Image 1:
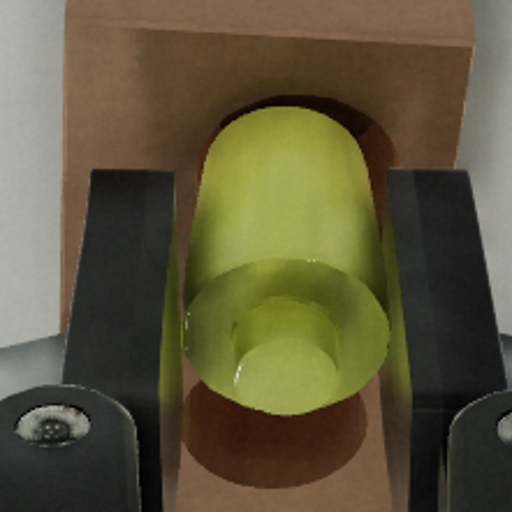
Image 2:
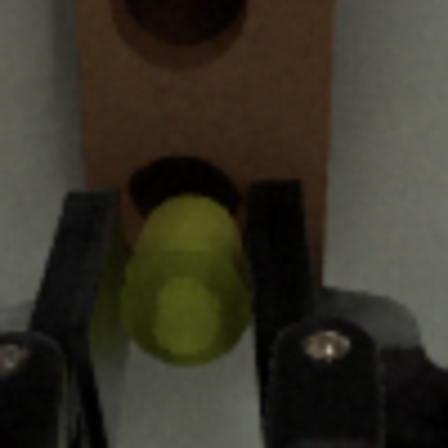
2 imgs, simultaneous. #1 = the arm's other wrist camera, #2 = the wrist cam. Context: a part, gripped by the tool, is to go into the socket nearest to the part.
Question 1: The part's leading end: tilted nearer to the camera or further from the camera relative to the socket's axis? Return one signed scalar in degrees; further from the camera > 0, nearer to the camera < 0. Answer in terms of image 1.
0.9

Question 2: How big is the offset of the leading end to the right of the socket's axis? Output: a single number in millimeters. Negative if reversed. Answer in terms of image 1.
-1

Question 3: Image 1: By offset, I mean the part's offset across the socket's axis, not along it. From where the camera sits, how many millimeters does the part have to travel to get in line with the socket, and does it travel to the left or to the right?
1 mm, to the right

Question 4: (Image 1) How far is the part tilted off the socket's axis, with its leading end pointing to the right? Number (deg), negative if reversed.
0.4

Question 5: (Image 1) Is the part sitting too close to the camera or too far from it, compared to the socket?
Too close
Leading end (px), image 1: (284, 170)
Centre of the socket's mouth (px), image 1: (298, 179)
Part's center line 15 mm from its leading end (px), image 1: (285, 272)
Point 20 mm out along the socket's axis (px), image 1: (302, 318)
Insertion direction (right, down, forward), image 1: [-0.02, -0.63, 0.78]
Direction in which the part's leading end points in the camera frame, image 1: [-0.02, -0.62, 0.79]
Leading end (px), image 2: (191, 241)
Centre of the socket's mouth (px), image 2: (181, 217)
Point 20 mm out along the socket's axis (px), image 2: (174, 268)
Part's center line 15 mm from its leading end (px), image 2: (187, 281)
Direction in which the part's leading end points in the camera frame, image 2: [-0.01, -0.44, 0.90]
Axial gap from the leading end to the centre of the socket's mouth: 3 mm
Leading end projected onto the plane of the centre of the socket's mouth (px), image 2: (191, 235)
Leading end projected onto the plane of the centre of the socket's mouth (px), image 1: (284, 153)

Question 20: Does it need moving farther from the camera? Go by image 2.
No.
